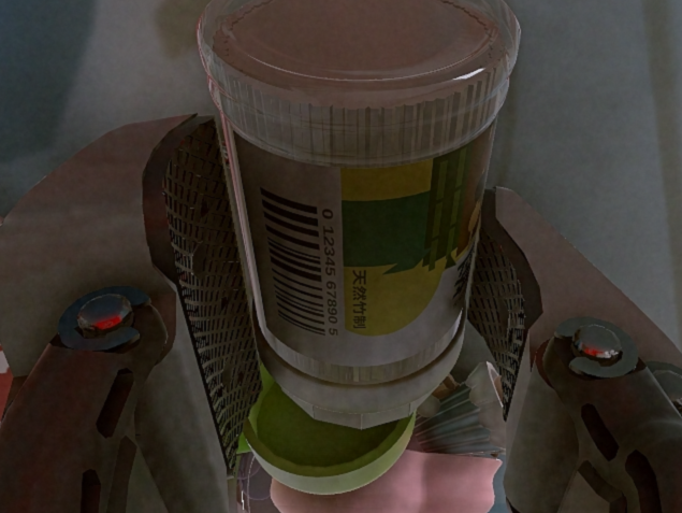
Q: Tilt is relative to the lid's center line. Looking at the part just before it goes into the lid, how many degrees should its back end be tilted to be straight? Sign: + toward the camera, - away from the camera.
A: -2°

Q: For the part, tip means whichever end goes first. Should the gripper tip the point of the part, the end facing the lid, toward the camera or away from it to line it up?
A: Toward the camera

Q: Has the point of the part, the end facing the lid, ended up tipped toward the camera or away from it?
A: Away from it

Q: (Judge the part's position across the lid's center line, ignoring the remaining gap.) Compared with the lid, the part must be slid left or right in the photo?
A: Left

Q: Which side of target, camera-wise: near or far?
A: Near.

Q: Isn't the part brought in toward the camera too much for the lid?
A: Yes

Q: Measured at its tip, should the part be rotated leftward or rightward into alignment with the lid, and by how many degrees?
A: Rightward, 5°

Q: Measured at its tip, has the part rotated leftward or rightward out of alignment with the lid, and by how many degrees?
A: Leftward, 5°
